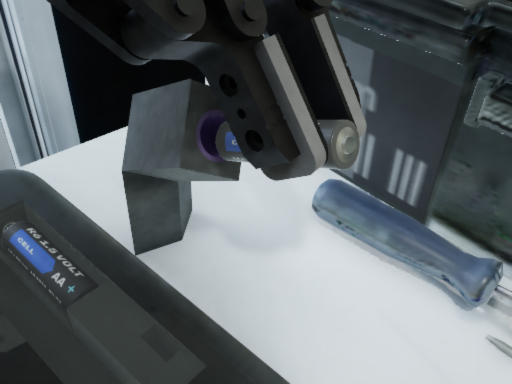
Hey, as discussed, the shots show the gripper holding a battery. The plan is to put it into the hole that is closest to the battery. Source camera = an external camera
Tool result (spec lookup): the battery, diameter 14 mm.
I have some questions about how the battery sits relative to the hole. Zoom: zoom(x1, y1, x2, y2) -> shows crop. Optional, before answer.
zoom(160, 70, 270, 180)
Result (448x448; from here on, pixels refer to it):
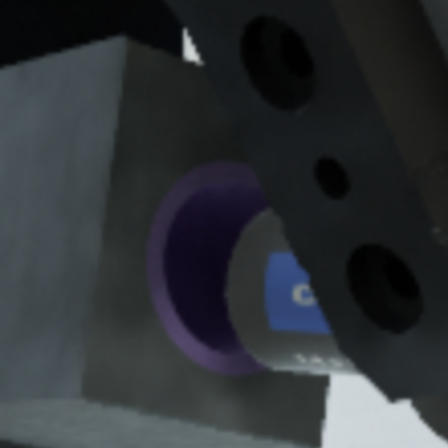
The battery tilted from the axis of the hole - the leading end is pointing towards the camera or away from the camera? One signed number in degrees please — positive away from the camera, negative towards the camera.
-3
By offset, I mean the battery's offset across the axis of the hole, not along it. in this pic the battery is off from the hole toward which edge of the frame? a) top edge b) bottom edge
b
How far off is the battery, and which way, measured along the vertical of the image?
2 mm toward the bottom
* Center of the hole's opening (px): [235, 268]
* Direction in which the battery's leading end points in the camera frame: [-0.71, -0.10, 0.69]
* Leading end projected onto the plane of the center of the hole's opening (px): [249, 291]
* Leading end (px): [283, 287]
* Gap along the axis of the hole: 5 mm
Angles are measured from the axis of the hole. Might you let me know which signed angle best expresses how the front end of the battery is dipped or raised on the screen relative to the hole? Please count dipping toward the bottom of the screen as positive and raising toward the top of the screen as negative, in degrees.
-5°
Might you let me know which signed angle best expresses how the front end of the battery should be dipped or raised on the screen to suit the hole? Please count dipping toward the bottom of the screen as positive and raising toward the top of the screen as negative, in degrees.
+5°
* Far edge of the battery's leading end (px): [342, 280]
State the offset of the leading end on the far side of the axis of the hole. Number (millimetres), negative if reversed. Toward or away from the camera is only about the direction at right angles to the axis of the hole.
1
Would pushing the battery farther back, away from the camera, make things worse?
Yes
